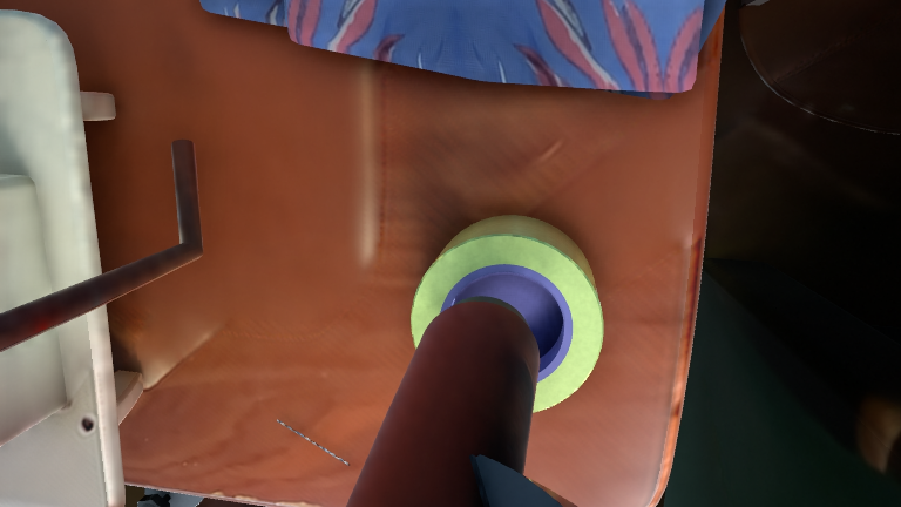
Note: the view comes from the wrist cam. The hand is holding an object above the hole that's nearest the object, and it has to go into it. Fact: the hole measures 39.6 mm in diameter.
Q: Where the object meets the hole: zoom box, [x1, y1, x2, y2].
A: [280, 107, 680, 507]
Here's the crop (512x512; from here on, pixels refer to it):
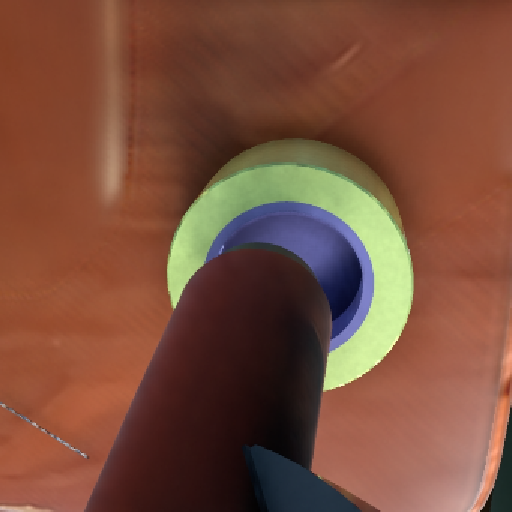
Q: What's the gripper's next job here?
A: Shift the object 5.5 mm to the right and 2.3 mm toward the viewer. Then slide it straight in.
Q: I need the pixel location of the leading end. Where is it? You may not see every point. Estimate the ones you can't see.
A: (259, 303)
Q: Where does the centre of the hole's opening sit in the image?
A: (286, 283)
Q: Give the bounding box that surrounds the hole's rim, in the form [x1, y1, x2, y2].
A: [212, 211, 363, 352]
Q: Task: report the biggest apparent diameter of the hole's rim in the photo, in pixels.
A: 151
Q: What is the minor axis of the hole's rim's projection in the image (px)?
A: 139
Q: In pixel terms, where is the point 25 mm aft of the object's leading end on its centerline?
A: (246, 344)
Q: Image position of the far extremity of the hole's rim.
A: (269, 350)
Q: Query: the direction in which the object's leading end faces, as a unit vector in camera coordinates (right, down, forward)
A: [0.17, -0.21, 0.96]
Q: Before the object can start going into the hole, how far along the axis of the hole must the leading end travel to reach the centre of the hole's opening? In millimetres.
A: 11.7 mm
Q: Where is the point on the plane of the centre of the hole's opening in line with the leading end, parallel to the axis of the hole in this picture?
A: (264, 286)
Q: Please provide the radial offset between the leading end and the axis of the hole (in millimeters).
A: 5.9
